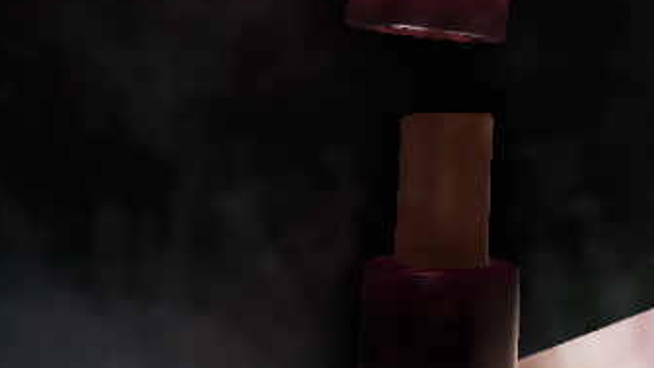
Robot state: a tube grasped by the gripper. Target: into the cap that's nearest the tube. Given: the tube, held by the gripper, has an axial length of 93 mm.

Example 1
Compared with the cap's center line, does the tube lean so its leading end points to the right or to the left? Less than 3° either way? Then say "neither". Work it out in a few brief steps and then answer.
Leading end at (446, 114)
30 mm back along its center line: (438, 338)
If it were straight, that would be at (413, 331)
The difference has a component of 25.2 px to the right
At about 7.03 px/mm, that's 25.2 / 7.03 = 3.6 mm
Its tail end leans asin(3.6 / 30) = 7° that way, so its leading end points to the left
Final answer: left
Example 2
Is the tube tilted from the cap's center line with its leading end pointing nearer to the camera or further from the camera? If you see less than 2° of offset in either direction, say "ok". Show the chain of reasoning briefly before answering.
If it were straight, the tube would be seen about 92° from end-on
It's seen about 87° from end-on
Its tail end leans 92 - 87 = 5° nearer to the camera, so its leading end points further from the camera
Final answer: further
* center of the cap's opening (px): (424, 33)
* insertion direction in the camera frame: [0.11, -0.93, -0.36]
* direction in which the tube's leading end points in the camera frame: [0.00, -0.96, -0.27]
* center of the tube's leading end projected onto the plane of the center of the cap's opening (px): (458, 39)
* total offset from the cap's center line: 5.2 mm
